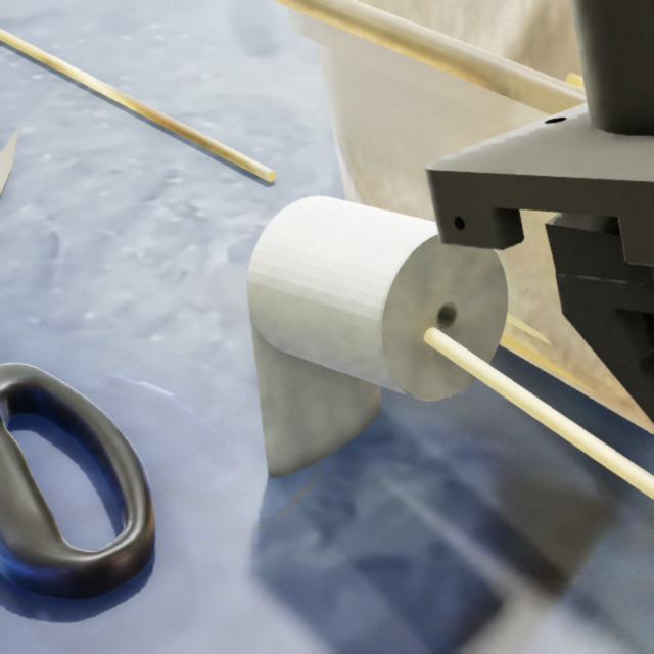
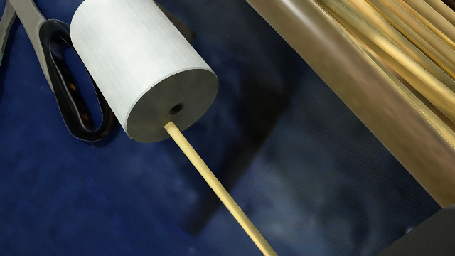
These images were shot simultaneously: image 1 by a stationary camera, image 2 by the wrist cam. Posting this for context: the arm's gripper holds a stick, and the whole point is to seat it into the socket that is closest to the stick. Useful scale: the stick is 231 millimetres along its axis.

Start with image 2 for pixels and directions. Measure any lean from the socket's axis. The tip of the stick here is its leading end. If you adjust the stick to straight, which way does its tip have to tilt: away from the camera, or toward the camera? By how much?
Away from the camera, 15 degrees
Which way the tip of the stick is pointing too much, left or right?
It points too much to the left.
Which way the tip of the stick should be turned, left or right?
It should be turned to the right.
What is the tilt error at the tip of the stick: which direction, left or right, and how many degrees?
Left, 4°
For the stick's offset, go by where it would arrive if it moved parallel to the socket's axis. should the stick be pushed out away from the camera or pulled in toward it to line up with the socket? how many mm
pulled in toward the camera, 3.8 mm
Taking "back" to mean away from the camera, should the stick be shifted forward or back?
forward
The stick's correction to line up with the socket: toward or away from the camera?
Toward
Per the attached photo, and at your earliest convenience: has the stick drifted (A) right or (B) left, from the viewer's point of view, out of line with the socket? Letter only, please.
B
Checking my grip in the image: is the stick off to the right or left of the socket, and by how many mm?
Left, 6.0 mm
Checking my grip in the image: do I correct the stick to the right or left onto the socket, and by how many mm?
Right, 6.0 mm
